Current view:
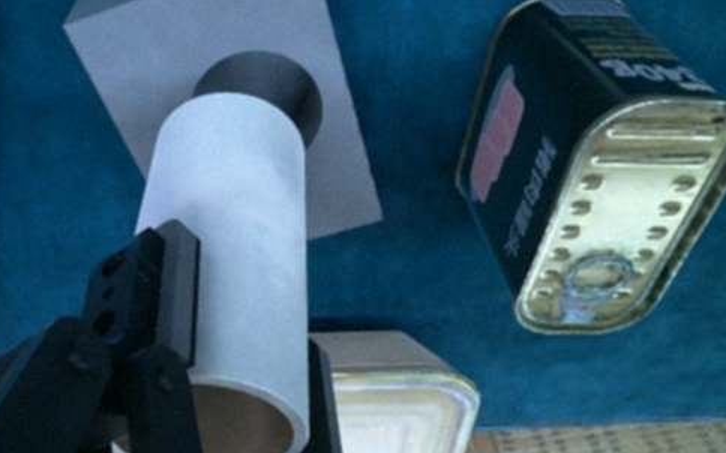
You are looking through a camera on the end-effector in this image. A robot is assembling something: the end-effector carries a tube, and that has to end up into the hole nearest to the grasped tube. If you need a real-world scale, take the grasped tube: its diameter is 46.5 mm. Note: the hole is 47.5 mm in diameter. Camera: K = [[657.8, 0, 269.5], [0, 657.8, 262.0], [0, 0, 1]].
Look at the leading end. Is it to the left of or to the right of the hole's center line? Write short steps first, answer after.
Leading end at [230, 156], hole at [256, 114]
Gap along the axis ≈ 32.8 mm
Pushed straight in, it lands at [231, 107]
Its miss has a component of 24.7 px left
Scale that way ≈ 2.82 px/mm
Offset = 24.7 / 2.82 = 8.8 mm
Answer: left
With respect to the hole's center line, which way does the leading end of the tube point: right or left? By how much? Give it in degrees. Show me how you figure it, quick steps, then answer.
Leading end at [230, 156]
50 mm back along its center line: [217, 274]
If it were straight, that would be at [228, 258]
The difference has a component of 11.1 px left
At about 3.85 px/mm, that's 11.1 / 3.85 = 2.9 mm
Its rear end leans asin(2.9 / 50) = 3° that way, so its leading end points right
Answer: right, 3 deg
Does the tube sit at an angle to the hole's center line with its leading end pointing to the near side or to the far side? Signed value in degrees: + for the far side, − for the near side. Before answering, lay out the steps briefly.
If it were straight, the tube would be seen about 31° from end-on
It's seen about 38° from end-on
Its rear end leans 38 - 31 = 7° to the far side, so its leading end points to the near side
Answer: -7
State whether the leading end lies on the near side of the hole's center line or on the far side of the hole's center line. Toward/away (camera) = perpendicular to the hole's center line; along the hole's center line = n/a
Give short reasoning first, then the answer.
Leading end at [230, 156], hole at [256, 114]
Gap along the axis ≈ 32.8 mm
Pushed straight in, it lands at [231, 107]
Its miss has a component of 7.2 px to the near side
Scale that way ≈ 2.57 px/mm
Offset = 7.2 / 2.57 = 2.8 mm
Answer: near side
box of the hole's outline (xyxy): [189, 50, 322, 170]
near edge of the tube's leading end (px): [228, 91]
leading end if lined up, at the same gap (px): [258, 163]
